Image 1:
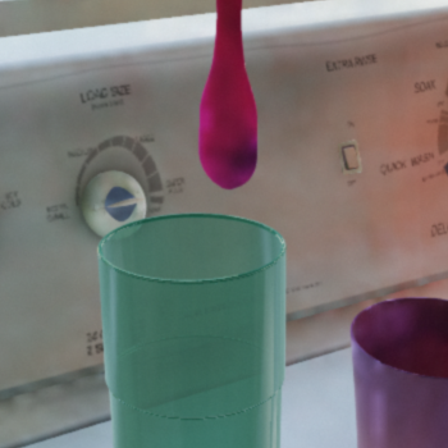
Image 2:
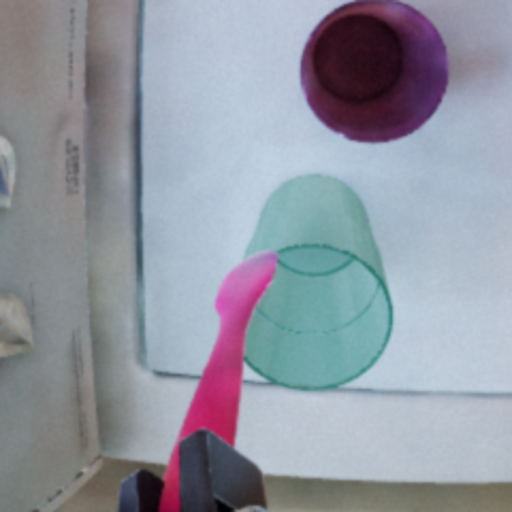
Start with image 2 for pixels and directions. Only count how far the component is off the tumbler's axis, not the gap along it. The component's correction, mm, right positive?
30.1 mm

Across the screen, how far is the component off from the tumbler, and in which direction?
30.1 mm to the left

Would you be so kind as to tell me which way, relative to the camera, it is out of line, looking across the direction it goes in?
Toward the camera

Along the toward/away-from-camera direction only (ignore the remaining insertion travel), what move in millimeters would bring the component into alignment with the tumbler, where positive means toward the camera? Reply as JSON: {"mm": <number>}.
{"mm": -30.9}

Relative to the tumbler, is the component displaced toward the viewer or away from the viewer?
Toward the viewer
